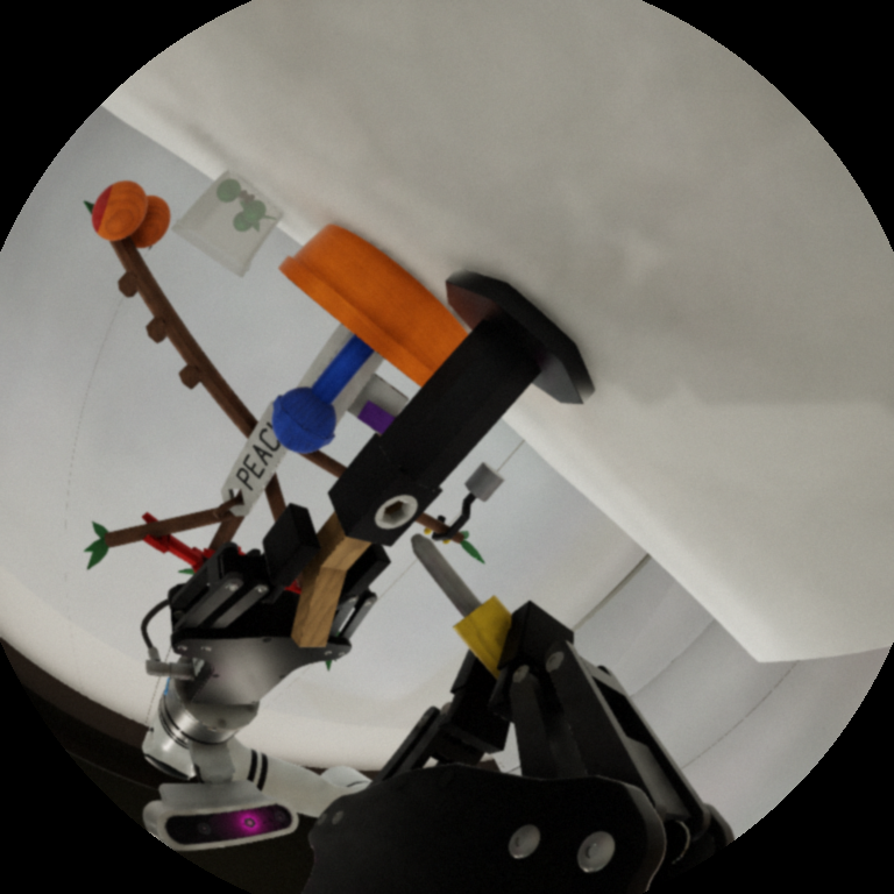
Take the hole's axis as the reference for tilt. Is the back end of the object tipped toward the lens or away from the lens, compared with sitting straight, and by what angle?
Away from the lens, 15°
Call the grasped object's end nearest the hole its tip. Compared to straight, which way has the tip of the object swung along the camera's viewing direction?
Toward the camera
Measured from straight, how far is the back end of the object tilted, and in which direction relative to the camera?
15°, away from the camera
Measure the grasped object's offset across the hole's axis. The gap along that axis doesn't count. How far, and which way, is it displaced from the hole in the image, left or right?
1 mm right
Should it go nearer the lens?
Yes
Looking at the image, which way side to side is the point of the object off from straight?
Left
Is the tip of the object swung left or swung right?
It's swung left.
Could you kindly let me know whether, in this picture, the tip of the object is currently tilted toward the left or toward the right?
The tip is tilted toward the left.
